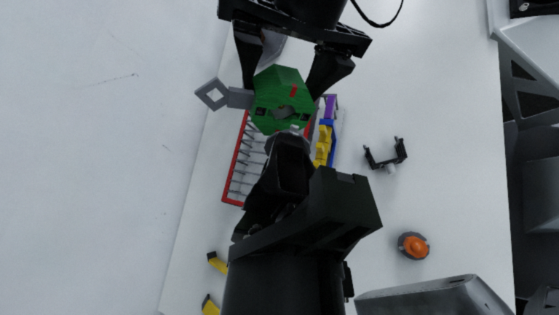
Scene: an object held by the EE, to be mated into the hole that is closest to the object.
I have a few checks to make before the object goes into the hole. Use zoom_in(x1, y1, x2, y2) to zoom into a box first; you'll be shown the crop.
zoom_in(230, 80, 330, 180)
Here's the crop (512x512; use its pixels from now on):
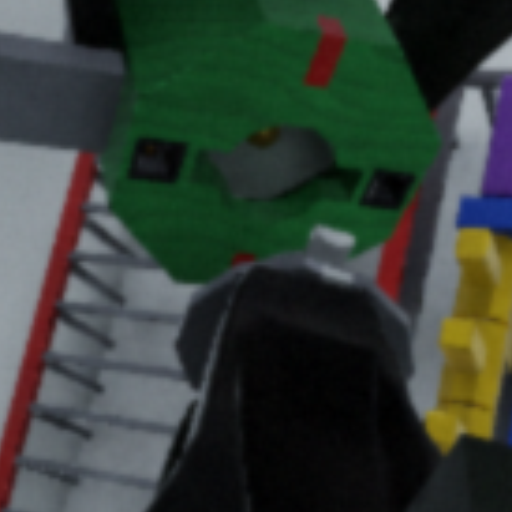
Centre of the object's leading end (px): [300, 296]
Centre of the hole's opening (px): [277, 175]
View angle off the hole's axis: 42°
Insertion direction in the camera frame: [-0.21, -0.78, 0.59]
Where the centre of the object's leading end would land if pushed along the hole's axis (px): [256, 162]
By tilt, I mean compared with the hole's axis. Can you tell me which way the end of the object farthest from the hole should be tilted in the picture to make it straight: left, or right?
Right
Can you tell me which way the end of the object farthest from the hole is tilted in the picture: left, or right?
Left
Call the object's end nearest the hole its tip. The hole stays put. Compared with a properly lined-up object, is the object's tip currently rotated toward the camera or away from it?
The tip is rotated 9° away from the camera.
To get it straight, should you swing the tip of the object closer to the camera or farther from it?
closer
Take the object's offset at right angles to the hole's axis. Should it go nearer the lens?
No
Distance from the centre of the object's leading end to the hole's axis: 6.2 mm
